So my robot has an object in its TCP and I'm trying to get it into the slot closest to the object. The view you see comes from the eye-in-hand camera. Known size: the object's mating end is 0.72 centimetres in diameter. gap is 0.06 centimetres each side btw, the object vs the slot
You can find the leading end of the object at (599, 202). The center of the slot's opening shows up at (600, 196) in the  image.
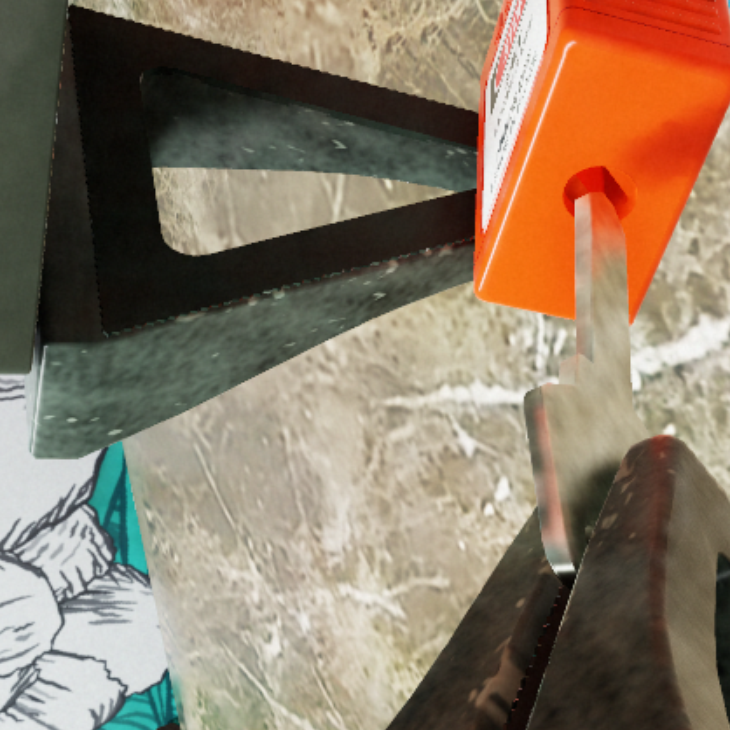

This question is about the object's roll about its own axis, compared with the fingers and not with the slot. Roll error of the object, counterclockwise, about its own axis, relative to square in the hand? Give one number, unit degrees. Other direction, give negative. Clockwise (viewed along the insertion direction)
+1

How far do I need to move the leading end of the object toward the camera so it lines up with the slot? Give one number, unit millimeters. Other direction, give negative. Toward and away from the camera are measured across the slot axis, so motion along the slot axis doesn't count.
-2.9

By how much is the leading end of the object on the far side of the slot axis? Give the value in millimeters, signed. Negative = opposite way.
-2.9

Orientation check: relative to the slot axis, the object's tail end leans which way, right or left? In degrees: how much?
Left, 1°

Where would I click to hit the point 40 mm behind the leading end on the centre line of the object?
(606, 477)

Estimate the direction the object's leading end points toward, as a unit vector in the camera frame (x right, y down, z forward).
[-0.03, -0.70, 0.72]

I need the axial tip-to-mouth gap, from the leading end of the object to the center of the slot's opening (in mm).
4.8 mm

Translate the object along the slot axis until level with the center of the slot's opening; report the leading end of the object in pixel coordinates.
(598, 175)
